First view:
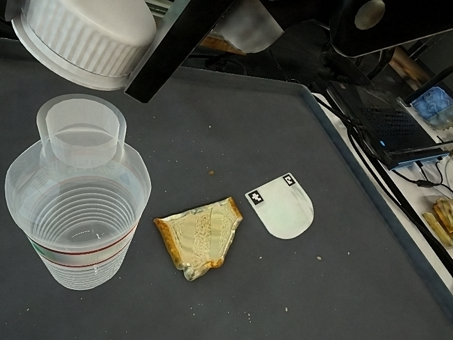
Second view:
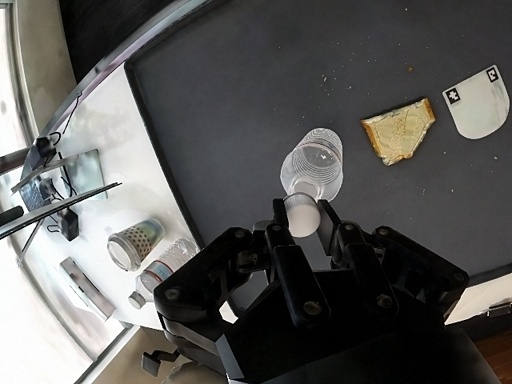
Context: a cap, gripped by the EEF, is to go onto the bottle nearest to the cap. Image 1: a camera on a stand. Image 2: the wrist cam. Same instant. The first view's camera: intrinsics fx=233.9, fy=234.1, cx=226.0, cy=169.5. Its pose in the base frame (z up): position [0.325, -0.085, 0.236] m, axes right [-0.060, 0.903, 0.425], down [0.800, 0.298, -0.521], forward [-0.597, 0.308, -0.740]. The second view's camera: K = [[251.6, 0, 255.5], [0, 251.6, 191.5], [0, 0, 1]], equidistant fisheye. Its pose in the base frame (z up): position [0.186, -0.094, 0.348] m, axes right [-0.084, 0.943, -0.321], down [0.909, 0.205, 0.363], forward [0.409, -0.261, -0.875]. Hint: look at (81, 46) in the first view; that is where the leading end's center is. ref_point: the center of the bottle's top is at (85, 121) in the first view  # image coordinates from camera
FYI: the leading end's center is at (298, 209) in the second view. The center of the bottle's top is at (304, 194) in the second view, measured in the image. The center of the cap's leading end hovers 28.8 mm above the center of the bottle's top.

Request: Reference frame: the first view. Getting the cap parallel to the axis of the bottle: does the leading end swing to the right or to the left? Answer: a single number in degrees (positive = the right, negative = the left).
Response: 18.1
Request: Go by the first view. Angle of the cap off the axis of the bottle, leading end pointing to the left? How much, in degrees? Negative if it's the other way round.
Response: 18.1
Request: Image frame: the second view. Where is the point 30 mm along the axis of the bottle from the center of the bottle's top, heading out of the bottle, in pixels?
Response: (298, 210)
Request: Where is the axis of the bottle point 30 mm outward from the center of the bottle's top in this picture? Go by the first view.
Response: (82, 42)
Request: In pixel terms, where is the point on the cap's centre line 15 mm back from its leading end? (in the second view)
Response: (301, 220)
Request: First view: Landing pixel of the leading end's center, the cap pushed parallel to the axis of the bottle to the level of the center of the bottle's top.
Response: (84, 121)
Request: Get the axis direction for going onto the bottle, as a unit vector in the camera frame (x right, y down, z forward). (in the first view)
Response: [-0.42, 0.52, 0.74]
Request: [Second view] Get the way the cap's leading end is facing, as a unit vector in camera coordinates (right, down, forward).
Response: [0.00, -0.38, 0.92]
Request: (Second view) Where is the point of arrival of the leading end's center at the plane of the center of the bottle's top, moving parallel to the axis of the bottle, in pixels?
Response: (304, 194)
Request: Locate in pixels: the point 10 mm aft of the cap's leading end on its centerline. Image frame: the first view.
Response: (95, 15)
